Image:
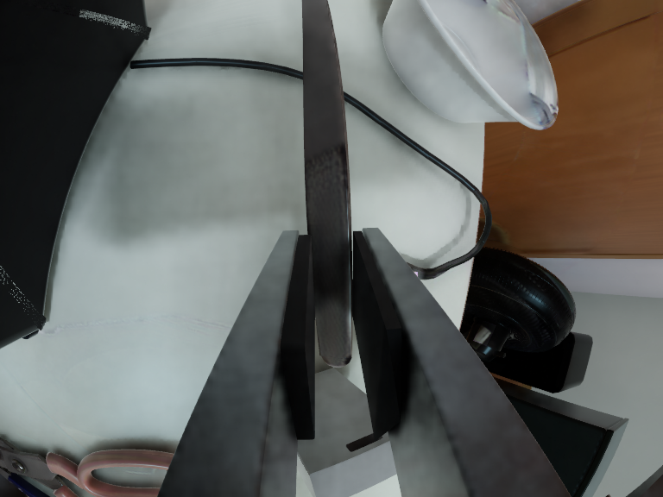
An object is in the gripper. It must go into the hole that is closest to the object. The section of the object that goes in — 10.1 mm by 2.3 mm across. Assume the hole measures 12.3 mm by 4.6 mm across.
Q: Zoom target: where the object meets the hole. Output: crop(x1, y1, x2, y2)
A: crop(280, 210, 550, 480)
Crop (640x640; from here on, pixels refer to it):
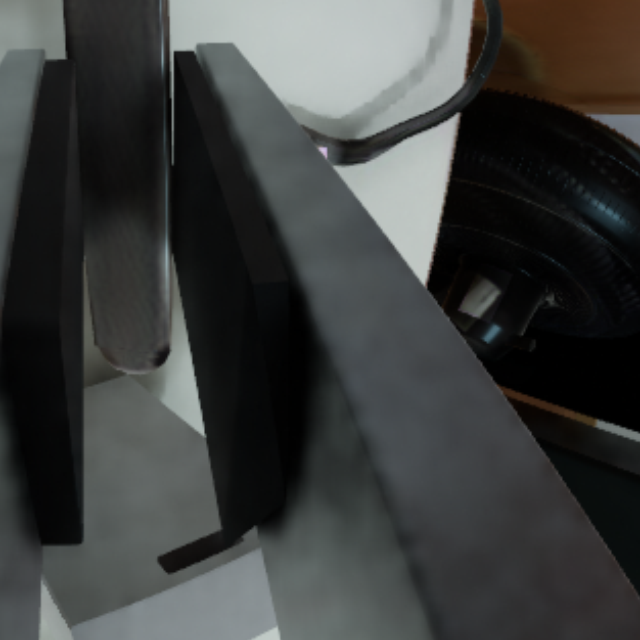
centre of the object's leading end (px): (135, 374)
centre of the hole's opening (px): (200, 549)
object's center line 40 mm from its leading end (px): (114, 60)
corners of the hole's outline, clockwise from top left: (153, 557), (229, 525), (246, 540), (168, 575)
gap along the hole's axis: 29 mm
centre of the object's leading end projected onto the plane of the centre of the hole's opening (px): (163, 542)
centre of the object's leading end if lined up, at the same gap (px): (176, 378)
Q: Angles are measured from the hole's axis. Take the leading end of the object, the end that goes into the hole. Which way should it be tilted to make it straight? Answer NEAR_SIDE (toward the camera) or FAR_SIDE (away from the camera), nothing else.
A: NEAR_SIDE
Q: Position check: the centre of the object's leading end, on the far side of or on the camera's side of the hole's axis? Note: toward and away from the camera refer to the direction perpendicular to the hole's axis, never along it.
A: far side
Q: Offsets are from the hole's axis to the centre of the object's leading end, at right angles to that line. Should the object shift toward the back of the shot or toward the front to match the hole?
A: Toward the front
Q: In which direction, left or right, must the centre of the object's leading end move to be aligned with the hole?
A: right
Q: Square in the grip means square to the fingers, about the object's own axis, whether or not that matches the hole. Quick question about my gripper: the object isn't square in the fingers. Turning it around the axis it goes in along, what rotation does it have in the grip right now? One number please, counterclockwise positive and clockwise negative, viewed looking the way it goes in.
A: -14°
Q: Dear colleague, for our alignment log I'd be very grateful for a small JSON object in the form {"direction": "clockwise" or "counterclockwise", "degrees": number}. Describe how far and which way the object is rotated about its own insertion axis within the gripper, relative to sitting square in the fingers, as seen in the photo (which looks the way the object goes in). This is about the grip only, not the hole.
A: {"direction": "clockwise", "degrees": 14}
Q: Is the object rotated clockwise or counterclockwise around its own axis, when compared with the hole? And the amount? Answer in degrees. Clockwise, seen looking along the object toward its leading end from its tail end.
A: clockwise, 37 degrees
